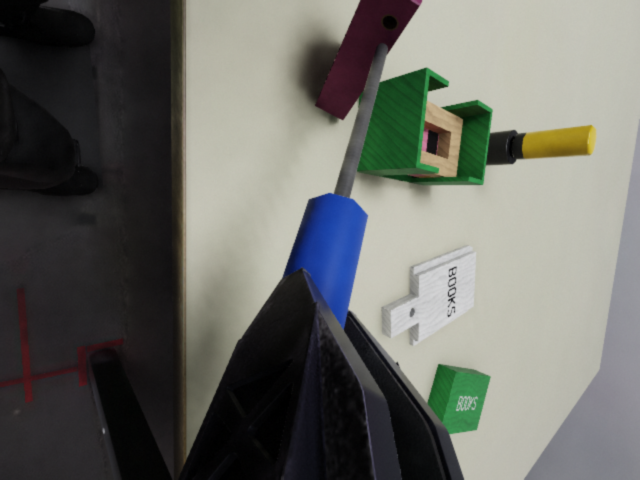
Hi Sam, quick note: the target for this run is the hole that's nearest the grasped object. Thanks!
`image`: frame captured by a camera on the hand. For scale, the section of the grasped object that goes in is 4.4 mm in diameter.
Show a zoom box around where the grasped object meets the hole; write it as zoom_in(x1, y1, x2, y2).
zoom_in(280, 0, 440, 160)
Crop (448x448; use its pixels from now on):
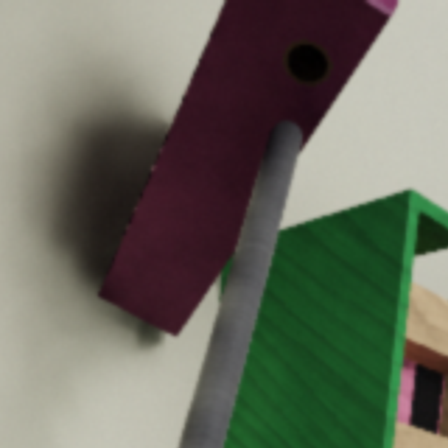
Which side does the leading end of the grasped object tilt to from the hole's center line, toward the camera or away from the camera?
away
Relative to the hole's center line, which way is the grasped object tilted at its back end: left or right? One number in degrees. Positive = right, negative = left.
4
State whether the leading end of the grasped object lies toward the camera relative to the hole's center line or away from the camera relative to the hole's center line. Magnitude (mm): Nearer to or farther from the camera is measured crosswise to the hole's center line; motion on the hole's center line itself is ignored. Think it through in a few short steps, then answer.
Leading end at x=287, y=131, hole at x=307, y=63
Gap along the axis ≈ 1.5 mm
Pushed straight in, it lands at x=291, y=121
Its miss has a component of 59.5 px away from the camera
Scale that way ≈ 6.46 px/mm
Offset = 59.5 / 6.46 = 9.2 mm
=> 9.2 mm away
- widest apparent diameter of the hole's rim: 42 px
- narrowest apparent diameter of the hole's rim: 36 px
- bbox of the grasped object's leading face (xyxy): [271, 114, 303, 147]
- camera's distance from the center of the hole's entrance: 13.6 cm
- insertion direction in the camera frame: [0.37, -0.91, 0.17]
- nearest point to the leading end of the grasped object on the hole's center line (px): x=303, y=73
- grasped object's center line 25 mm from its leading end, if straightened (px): x=221, y=290
